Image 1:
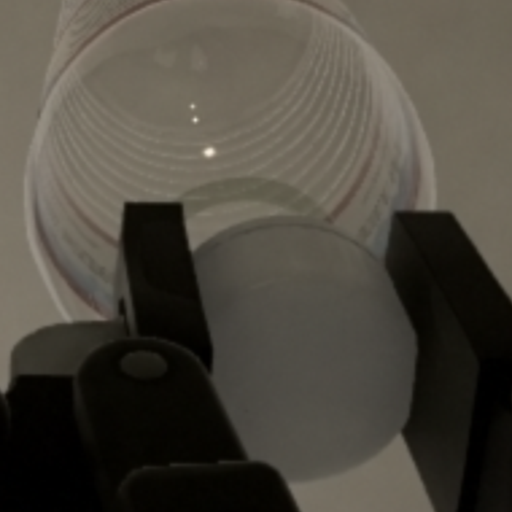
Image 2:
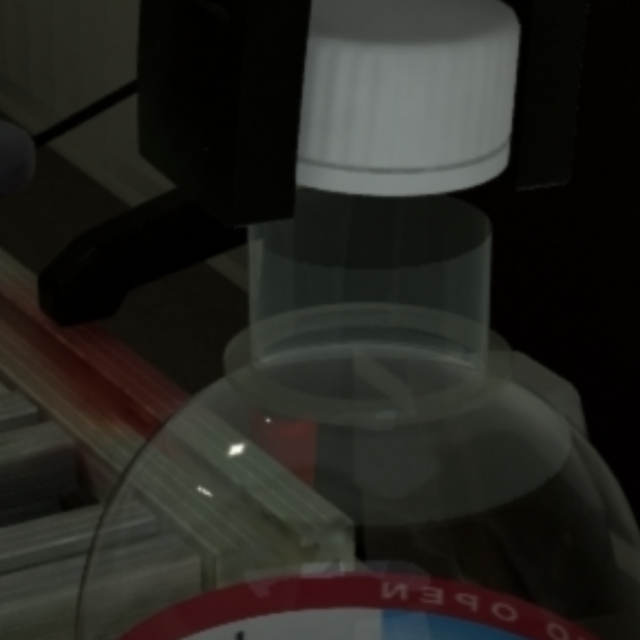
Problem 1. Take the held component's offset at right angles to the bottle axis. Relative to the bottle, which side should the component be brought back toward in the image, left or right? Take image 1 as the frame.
Left
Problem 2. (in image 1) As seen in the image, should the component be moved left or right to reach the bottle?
Left
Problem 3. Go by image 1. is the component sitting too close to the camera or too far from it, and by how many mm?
too close to the camera, 3 mm
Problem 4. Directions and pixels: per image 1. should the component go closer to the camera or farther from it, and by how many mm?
farther from the camera, 3 mm
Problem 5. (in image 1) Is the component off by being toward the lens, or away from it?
Toward the lens, 3 mm.
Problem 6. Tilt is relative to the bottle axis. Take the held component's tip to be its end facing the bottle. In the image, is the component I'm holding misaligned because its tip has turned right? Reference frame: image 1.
No
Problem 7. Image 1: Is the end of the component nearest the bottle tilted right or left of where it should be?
left
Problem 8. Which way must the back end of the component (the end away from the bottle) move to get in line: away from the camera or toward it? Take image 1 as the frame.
Toward it
